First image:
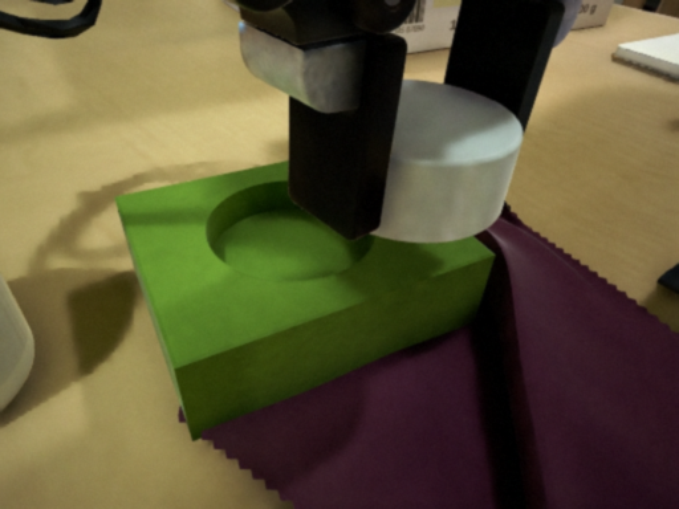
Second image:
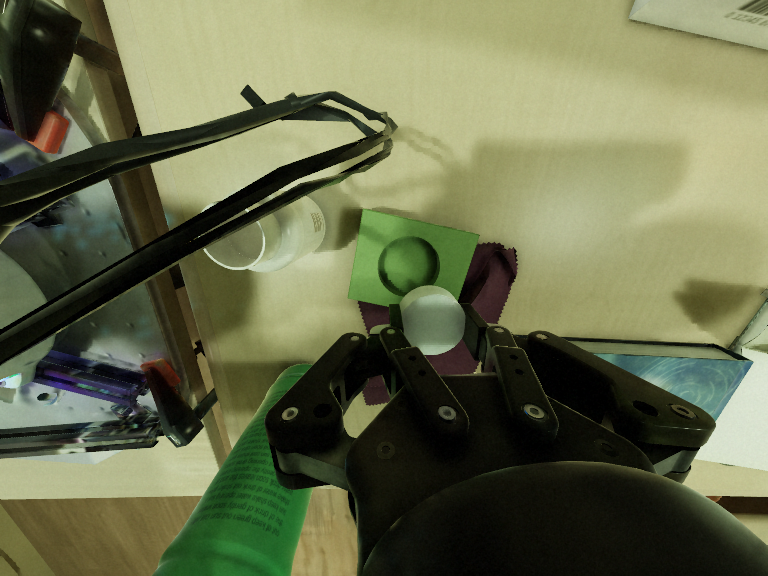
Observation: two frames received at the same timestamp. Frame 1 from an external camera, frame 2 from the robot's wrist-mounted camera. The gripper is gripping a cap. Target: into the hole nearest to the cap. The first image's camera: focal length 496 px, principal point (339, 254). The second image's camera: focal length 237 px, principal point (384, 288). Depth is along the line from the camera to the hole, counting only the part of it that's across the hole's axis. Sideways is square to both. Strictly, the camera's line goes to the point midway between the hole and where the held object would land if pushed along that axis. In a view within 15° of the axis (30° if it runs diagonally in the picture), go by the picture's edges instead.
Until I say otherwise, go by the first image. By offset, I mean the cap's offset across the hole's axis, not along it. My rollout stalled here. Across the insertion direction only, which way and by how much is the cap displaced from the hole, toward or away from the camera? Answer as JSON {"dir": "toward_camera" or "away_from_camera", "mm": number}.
{"dir": "toward_camera", "mm": 12.3}
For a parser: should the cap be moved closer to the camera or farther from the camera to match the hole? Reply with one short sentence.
It should be moved farther from the camera.
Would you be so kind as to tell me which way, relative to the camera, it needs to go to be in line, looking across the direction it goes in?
Away from the camera
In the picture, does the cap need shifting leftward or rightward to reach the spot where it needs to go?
It needs shifting leftward.
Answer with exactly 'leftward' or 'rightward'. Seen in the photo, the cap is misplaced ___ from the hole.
rightward
